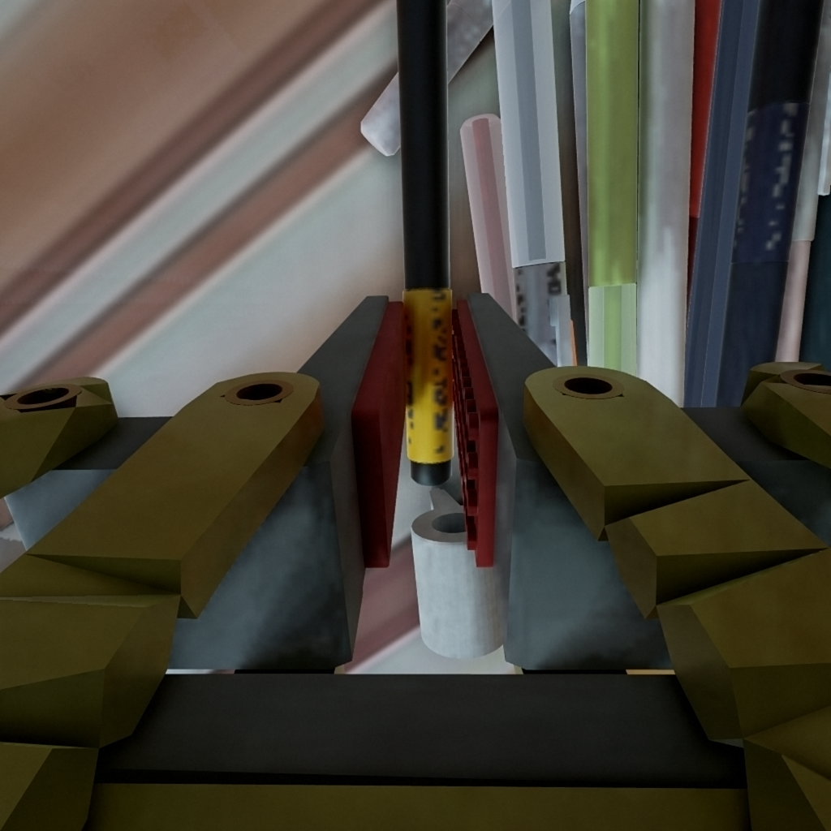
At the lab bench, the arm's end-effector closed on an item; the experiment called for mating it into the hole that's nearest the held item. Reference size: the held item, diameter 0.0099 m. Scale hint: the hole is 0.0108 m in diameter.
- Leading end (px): (431, 480)
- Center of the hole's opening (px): (455, 522)
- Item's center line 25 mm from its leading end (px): (428, 366)
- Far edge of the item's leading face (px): (430, 474)
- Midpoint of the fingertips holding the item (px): (428, 354)
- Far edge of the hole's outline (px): (454, 512)
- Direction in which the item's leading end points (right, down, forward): [0.03, 0.98, 0.21]
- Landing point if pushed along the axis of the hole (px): (434, 522)
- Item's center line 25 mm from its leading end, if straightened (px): (420, 366)
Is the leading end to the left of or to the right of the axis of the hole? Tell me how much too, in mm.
5 mm left
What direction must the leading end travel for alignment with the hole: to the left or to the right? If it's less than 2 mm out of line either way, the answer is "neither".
Right
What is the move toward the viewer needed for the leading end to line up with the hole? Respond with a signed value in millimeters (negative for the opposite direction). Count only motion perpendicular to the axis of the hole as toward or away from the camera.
1
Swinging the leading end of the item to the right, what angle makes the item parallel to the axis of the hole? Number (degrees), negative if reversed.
4
